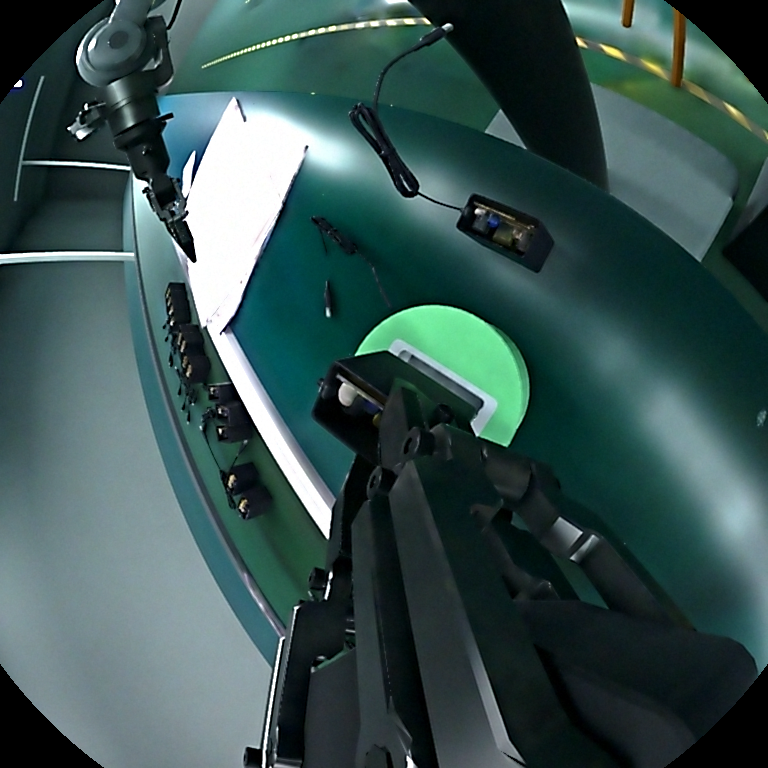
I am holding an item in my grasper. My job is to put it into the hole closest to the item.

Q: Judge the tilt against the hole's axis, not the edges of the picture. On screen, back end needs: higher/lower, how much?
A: Higher, 8°

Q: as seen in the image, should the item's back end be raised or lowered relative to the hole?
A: it should be raised.

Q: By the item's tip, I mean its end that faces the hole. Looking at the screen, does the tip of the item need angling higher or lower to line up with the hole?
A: Lower

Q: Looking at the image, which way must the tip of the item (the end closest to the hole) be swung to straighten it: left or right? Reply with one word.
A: left
